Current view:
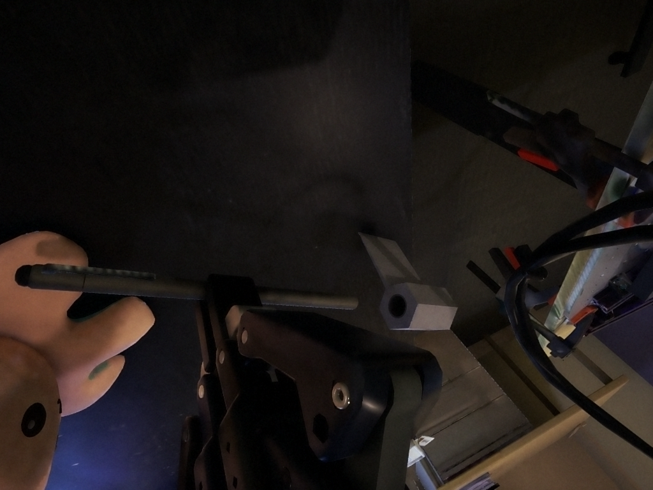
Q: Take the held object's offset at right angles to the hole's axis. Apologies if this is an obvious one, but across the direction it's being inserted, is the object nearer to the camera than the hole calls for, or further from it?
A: further

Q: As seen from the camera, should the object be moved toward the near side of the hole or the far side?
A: near
